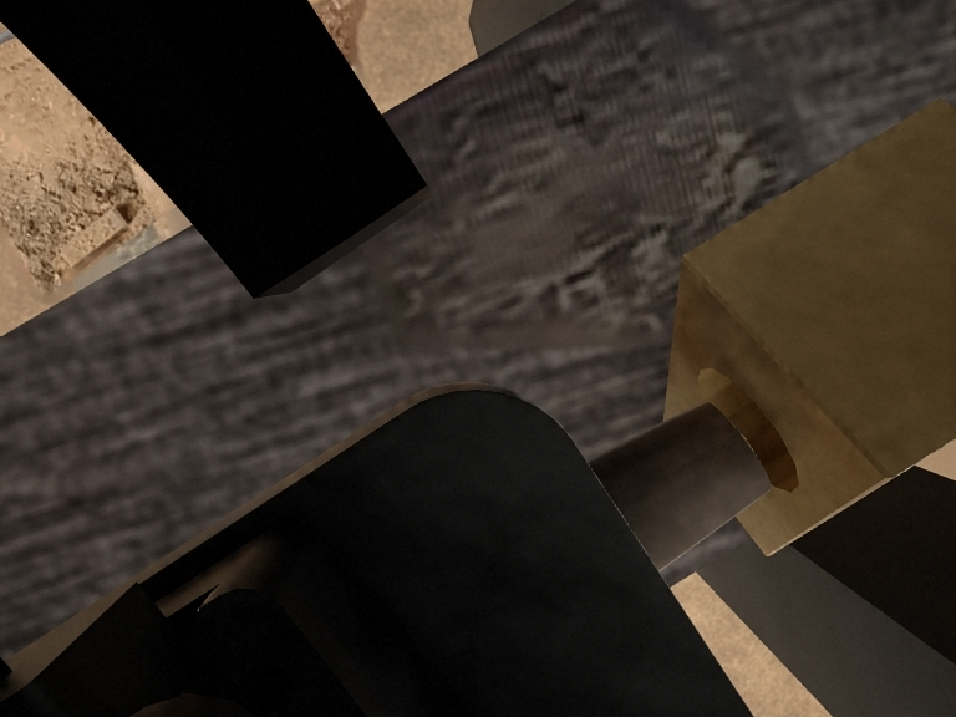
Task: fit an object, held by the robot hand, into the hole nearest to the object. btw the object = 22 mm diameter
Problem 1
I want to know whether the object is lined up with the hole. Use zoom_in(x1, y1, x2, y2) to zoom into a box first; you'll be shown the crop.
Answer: zoom_in(560, 210, 900, 550)
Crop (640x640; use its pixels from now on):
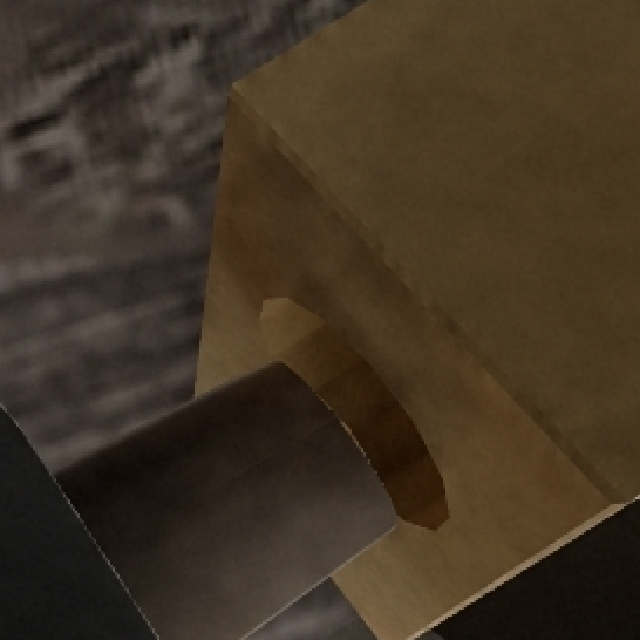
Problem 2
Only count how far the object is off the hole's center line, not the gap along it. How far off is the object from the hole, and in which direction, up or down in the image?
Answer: 1.5 mm down
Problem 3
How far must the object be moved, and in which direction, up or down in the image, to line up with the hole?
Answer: 1.5 mm up
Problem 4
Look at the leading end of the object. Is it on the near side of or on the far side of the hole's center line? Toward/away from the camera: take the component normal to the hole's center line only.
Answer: near side
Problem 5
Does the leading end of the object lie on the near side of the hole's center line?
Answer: yes
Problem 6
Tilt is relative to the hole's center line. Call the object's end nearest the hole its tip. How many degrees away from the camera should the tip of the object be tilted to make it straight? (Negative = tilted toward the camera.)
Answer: 6°
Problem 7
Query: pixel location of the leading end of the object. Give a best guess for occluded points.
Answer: [350, 430]
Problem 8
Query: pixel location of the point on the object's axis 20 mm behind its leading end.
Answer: [161, 545]
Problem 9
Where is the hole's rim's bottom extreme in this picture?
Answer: [437, 530]
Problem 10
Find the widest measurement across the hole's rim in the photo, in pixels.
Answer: 286 px
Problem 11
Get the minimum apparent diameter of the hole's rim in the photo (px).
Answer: 85 px
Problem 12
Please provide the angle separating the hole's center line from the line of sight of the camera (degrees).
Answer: 72 degrees
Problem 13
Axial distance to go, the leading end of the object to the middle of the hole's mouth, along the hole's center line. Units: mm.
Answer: 3.1 mm
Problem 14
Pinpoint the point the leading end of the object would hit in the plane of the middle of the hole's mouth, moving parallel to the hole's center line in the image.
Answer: [379, 411]
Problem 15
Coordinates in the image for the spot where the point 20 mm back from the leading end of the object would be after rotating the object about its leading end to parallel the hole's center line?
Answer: [163, 546]
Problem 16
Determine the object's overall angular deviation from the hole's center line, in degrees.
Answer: 6 degrees
